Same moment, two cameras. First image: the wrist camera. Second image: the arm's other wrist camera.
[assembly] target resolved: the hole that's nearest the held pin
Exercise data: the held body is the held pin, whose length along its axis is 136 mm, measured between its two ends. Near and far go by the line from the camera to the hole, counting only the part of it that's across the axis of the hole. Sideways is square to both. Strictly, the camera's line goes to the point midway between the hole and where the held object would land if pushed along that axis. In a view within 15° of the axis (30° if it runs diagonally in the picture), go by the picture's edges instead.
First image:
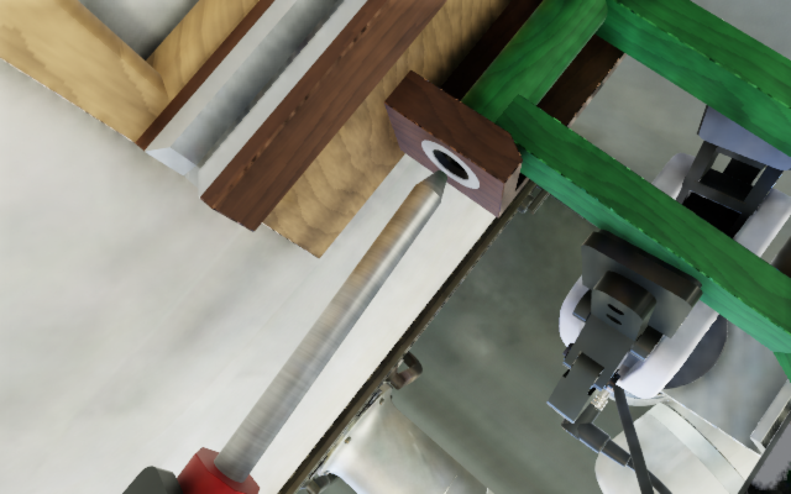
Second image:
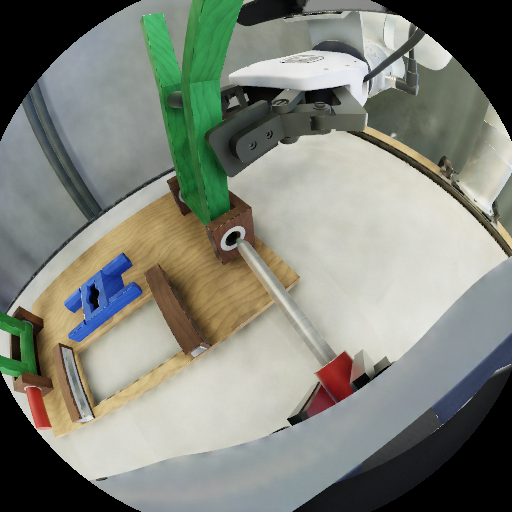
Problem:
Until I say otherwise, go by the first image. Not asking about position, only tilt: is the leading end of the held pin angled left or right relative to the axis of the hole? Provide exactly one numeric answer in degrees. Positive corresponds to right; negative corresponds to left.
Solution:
-3

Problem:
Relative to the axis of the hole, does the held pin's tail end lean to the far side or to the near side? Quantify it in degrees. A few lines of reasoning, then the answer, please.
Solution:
If it were straight, the held pin would be seen about 76° from end-on
It's seen about 66° from end-on
Its tail end leans 76 - 66 = 10° to the near side, so its leading end points to the far side
So: Near side, 10°

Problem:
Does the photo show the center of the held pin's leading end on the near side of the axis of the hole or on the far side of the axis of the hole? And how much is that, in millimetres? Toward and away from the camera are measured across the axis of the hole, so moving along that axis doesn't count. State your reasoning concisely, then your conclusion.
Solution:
The first image: leading end at [442, 173], hole at [450, 164]
The second image: leading end at [238, 239], hole at [233, 238]
Let g be the gap along the axis, d the offset away from the first image's camera, and s the offset to the right in the first image
s ≈ -0.1 mm
In the first image it looks 3.5 mm out along the axis: 0.96 g + 0.27 d = 3.5
In the second image it looks 2.1 mm across the axis (right is positive): 0.82 d + 0.58 s = 2.1
Solving: g = 2.9 mm, d = 2.6 mm
So: Far side, 2.6 mm
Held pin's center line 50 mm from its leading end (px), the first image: [341, 314]
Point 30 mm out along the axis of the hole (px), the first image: [384, 245]
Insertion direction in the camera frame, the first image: [0.63, -0.77, 0.07]
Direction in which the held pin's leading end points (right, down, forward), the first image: [0.56, -0.79, 0.24]
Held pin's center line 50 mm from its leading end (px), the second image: [278, 293]
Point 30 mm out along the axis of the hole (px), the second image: [260, 266]
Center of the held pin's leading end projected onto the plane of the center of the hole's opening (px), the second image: [236, 237]
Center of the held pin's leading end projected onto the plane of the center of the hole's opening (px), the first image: [448, 166]

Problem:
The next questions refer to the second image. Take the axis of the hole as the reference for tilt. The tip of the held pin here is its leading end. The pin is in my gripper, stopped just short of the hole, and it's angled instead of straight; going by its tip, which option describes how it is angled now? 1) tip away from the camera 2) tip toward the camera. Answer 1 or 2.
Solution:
1

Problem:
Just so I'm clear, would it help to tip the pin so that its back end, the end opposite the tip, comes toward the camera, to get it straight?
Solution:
No
